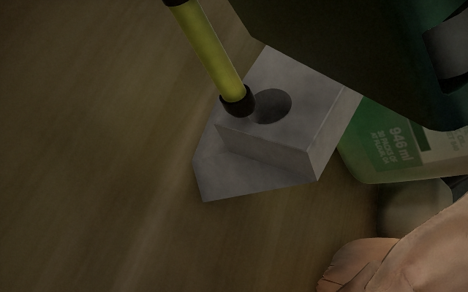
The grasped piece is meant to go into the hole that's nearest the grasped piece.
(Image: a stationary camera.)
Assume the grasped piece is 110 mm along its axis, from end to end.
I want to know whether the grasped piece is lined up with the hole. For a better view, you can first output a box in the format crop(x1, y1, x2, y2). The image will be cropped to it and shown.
crop(140, 0, 320, 180)
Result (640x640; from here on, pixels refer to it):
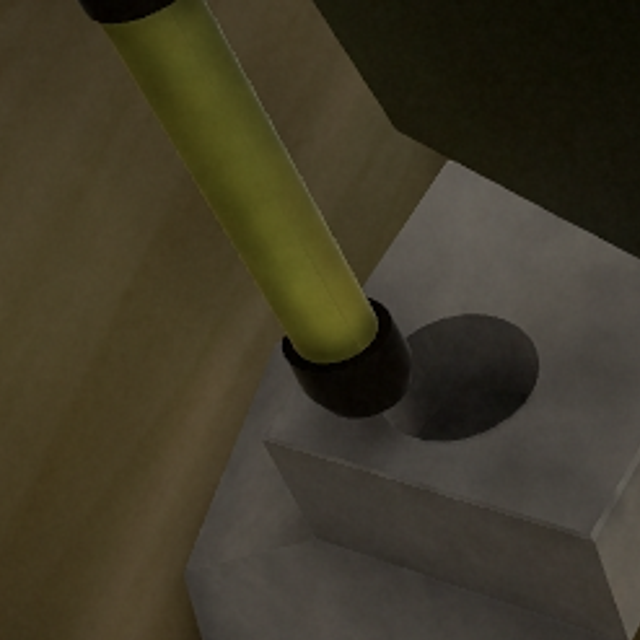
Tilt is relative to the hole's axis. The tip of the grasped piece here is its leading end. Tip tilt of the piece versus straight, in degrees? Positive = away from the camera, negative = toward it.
-7°
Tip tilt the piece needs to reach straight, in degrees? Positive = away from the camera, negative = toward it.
+7°
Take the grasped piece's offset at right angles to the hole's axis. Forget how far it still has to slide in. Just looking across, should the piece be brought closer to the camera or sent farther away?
farther away
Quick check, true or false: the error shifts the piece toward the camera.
True
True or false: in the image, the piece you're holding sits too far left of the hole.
True
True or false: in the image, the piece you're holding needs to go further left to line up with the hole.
False
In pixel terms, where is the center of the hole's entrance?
(457,376)
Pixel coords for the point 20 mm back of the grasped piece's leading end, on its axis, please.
(304,246)
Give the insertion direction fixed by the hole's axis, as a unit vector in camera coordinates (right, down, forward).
[0.30, 0.57, 0.77]
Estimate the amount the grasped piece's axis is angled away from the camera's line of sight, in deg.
50
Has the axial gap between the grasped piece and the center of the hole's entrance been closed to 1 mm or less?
no
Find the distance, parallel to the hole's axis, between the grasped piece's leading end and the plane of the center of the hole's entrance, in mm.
5.8 mm
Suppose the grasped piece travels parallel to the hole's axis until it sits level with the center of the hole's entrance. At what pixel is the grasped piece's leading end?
(380,420)
